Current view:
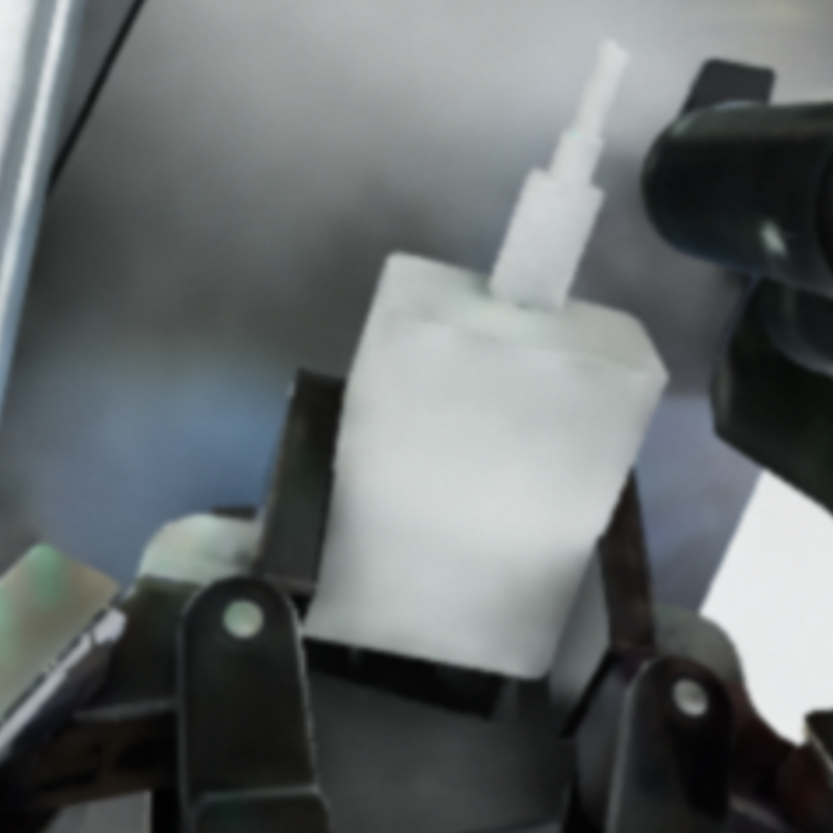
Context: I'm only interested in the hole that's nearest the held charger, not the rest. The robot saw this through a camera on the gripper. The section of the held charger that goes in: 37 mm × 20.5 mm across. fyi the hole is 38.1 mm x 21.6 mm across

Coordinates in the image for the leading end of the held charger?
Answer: (398, 660)

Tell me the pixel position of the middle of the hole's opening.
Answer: (394, 640)

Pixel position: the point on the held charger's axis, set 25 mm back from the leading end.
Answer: (451, 514)

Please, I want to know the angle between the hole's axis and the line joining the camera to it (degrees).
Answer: 52

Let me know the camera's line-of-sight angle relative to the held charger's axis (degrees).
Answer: 52

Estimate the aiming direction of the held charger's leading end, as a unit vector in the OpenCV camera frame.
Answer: [-0.32, 0.91, 0.27]

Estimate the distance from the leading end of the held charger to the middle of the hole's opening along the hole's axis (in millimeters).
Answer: 0

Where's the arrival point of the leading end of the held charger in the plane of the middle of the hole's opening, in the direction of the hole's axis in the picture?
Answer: (398, 661)

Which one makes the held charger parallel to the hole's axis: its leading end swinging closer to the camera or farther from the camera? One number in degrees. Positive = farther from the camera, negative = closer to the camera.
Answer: 1

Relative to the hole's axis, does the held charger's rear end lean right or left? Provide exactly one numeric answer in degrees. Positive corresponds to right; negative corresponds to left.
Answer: 1

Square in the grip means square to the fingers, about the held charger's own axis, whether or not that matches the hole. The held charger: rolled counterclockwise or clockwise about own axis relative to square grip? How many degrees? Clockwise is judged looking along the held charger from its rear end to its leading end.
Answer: 1° counterclockwise

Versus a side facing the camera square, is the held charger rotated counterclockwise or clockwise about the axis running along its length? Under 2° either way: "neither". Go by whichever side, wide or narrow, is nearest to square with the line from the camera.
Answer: counterclockwise

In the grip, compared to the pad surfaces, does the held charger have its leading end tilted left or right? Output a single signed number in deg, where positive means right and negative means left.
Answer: 0

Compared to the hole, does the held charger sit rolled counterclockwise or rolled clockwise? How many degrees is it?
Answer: 9° counterclockwise

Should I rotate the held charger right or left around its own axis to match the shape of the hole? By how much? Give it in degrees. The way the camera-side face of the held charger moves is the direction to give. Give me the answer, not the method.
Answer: 9° left

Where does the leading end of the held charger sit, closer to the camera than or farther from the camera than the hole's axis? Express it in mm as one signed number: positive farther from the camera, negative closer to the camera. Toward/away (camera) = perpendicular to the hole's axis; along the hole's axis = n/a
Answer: -4

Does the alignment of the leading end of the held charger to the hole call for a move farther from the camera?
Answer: yes
